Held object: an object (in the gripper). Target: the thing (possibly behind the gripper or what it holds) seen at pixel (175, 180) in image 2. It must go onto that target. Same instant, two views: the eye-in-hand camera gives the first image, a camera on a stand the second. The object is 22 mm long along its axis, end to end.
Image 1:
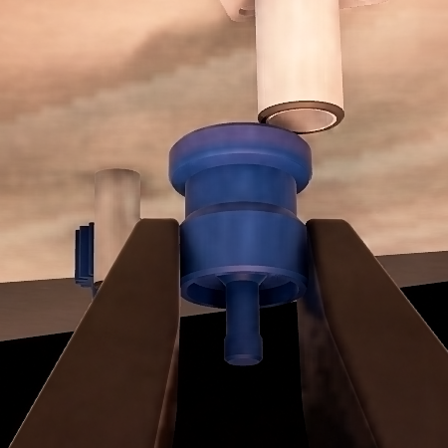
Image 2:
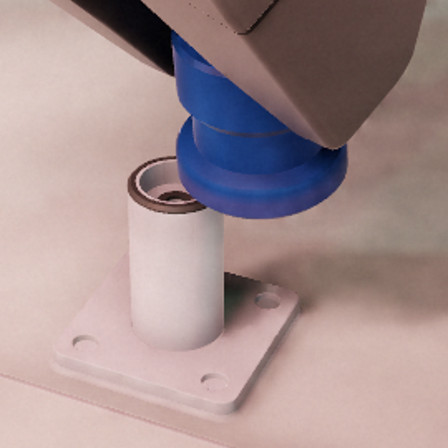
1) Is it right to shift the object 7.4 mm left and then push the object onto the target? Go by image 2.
Not yet. Tilt the object's rear end 4° right and 5° farther from the camera, pivoting on its leading end. Then make that move, and guide it straight on.
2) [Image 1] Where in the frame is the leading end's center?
(239, 151)
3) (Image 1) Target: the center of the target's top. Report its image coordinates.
(301, 121)
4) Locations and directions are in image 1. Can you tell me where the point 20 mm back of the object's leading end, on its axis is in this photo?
(243, 343)
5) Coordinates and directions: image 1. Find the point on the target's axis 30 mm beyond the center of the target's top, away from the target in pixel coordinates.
(312, 432)
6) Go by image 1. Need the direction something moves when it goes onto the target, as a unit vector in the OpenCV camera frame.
[-0.01, -0.97, 0.22]
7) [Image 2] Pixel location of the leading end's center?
(262, 167)
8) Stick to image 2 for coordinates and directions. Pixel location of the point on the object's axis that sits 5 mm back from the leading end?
(259, 121)
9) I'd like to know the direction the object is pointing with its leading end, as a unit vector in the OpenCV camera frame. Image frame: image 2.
[0.15, 0.83, 0.54]
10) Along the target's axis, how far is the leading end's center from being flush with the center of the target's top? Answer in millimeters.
1.5 mm
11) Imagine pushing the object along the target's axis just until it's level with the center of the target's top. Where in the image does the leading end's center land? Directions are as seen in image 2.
(262, 182)
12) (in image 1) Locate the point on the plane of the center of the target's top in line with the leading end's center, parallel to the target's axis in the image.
(239, 137)
